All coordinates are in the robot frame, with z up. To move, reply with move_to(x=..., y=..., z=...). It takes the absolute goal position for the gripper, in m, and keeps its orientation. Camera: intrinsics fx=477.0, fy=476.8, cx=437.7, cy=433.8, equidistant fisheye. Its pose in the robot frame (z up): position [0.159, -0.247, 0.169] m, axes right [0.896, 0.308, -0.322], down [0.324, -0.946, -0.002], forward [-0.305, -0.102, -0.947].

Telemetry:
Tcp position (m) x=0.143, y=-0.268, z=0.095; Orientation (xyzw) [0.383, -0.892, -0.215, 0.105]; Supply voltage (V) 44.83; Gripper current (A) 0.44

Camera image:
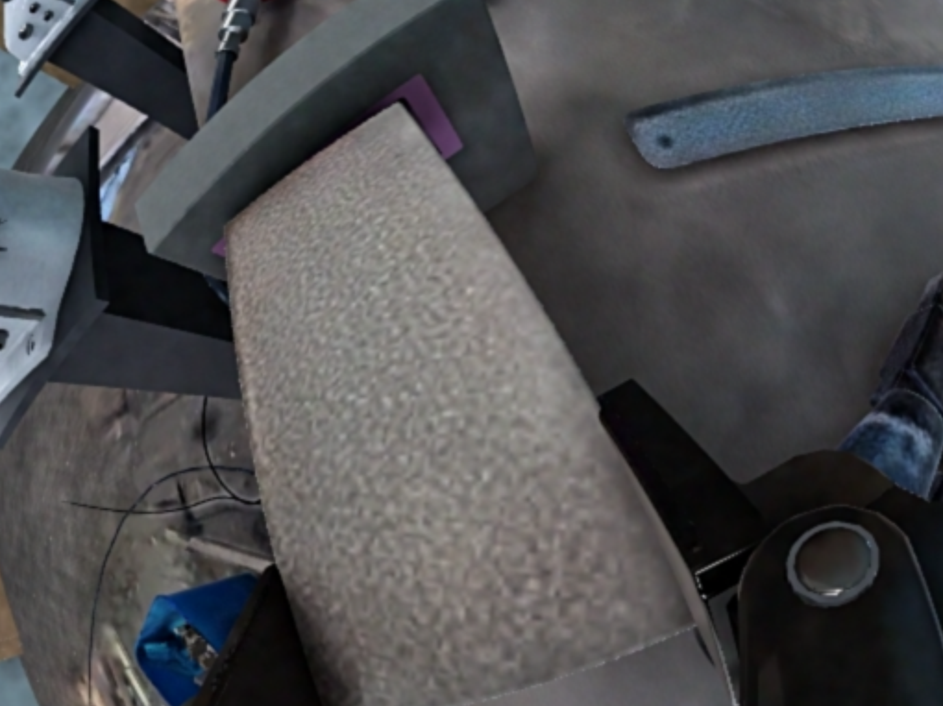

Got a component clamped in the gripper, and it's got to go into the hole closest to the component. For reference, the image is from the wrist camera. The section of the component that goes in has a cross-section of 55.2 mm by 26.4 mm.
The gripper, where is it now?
x=0.143, y=-0.268, z=0.095
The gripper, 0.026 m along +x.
move_to(x=0.169, y=-0.268, z=0.095)
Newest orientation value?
[0.383, -0.892, -0.215, 0.105]
